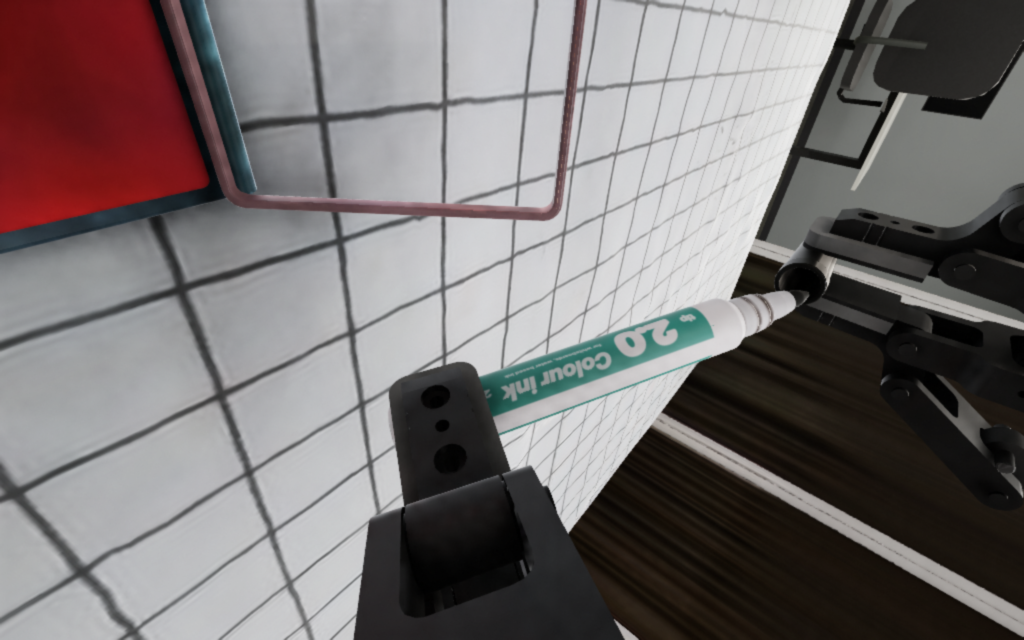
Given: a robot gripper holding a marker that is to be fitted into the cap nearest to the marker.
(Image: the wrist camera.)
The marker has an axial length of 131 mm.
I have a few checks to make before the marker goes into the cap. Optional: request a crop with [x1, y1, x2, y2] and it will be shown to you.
[730, 170, 920, 360]
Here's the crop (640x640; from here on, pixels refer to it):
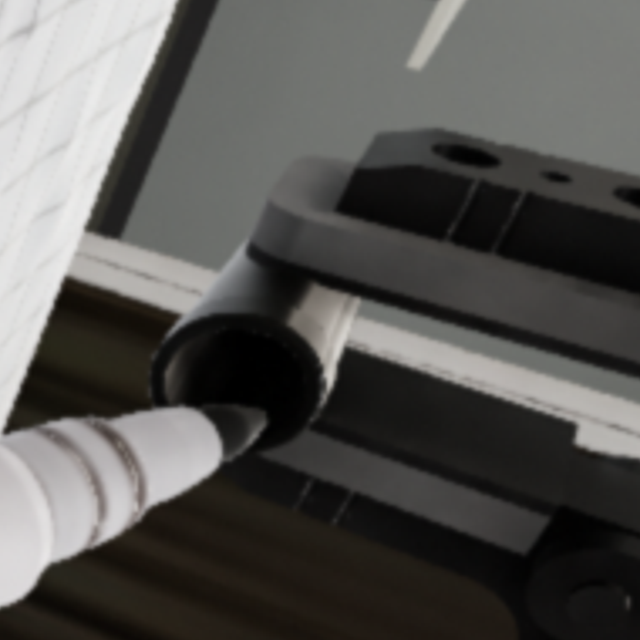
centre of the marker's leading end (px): (261, 417)
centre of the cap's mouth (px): (232, 387)
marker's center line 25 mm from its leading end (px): (36, 496)
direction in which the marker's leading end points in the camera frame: [0.93, -0.30, 0.20]
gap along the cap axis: 19.4 mm
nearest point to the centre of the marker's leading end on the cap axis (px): (188, 463)
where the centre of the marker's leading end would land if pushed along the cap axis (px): (301, 341)
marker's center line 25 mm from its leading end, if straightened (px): (196, 536)
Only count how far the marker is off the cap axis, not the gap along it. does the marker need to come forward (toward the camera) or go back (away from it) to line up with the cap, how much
back, 7.2 mm
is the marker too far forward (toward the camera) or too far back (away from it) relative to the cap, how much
too far forward, 7.2 mm
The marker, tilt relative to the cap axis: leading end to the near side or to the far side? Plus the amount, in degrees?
near side, 13°
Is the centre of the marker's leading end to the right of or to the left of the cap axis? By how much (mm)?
right, 3.4 mm
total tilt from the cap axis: 32°
